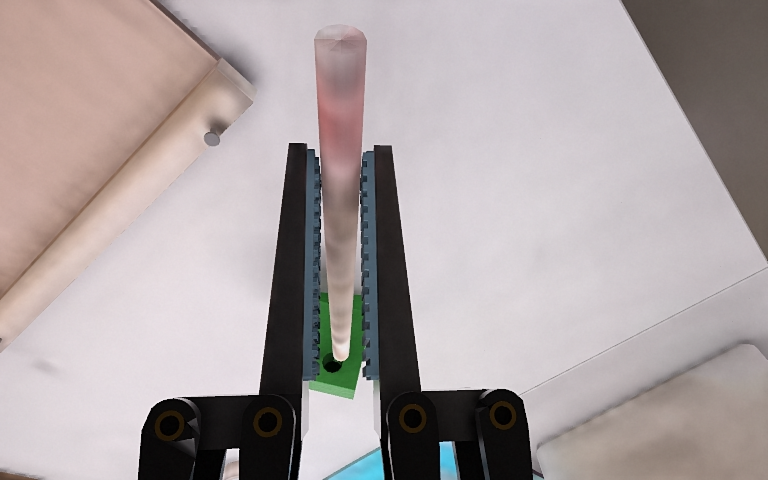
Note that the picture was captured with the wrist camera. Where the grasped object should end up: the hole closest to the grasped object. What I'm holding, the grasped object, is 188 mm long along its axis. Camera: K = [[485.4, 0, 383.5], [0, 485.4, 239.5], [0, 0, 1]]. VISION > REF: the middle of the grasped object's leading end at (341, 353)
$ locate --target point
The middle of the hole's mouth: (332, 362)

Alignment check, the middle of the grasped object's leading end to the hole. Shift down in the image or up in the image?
Down
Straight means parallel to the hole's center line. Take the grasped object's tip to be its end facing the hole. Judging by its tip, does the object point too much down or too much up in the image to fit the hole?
down
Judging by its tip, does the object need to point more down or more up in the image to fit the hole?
up
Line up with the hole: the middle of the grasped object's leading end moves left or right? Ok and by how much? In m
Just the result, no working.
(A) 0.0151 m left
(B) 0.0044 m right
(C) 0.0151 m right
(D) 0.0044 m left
D
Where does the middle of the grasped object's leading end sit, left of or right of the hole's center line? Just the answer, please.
Right
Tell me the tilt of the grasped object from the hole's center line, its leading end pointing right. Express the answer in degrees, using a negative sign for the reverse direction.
+1
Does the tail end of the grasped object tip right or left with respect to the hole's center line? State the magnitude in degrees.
Left, 1°
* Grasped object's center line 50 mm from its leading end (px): (340, 314)
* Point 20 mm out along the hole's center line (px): (332, 353)
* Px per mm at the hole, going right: 1.8
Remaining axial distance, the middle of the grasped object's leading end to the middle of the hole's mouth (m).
Hard to tell when looking along the axis: probably 0.0000 to 0.0270 m. A side view would settle it.
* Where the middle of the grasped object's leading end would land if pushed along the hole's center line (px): (340, 356)
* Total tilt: 6°
